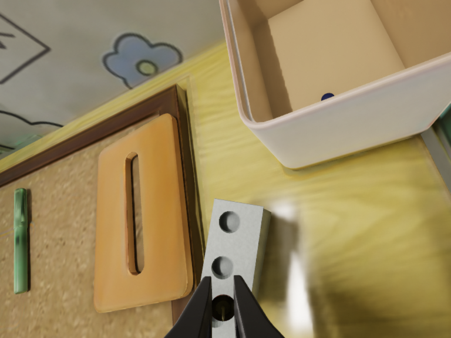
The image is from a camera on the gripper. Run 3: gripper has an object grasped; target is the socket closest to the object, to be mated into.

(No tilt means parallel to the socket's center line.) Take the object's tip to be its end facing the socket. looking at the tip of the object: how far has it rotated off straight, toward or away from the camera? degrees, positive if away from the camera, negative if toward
-8°

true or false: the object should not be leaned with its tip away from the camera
false

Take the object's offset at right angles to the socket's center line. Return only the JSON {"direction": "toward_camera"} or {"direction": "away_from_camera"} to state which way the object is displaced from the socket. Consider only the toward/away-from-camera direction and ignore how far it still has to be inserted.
{"direction": "away_from_camera"}

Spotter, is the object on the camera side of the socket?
No
